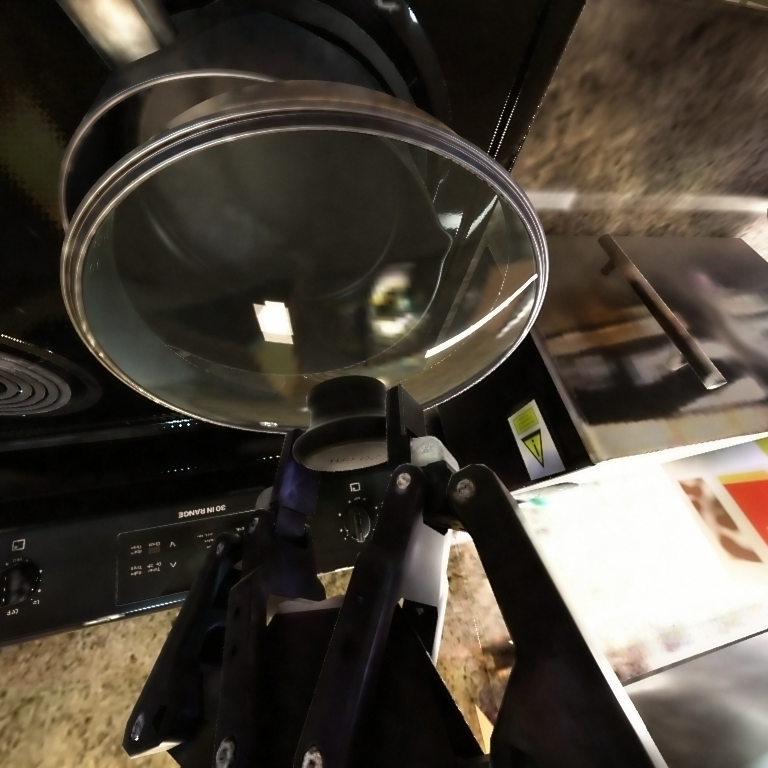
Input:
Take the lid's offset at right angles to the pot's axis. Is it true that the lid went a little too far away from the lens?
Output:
No
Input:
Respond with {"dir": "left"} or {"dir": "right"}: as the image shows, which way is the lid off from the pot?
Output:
{"dir": "right"}
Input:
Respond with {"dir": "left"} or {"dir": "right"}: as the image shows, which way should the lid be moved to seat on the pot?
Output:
{"dir": "left"}
